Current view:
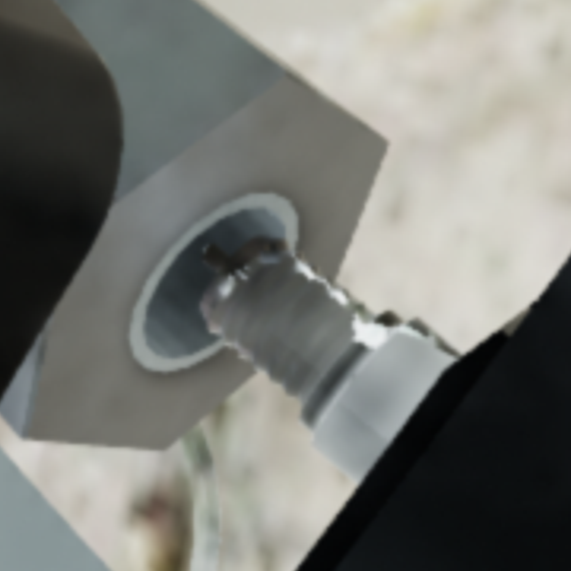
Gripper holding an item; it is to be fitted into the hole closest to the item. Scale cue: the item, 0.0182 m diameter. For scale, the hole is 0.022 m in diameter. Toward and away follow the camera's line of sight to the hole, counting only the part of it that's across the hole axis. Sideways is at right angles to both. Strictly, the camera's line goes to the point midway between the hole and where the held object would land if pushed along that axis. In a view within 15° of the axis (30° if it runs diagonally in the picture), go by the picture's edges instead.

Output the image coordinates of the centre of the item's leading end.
(204, 248)

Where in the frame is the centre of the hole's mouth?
(217, 284)

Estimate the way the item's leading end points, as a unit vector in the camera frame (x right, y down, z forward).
[-0.78, -0.60, 0.18]

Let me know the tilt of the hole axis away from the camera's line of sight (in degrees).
61°

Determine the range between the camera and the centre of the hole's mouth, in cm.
14.5 cm

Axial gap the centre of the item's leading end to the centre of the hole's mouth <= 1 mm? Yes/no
Yes

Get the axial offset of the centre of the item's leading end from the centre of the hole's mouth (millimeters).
0.2 mm

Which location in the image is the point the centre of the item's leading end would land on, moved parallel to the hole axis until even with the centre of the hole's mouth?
(203, 247)

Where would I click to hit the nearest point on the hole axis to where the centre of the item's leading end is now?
(217, 285)

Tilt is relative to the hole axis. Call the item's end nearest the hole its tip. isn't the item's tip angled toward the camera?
yes

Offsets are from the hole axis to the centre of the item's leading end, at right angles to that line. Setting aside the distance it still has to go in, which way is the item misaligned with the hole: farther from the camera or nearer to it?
Nearer
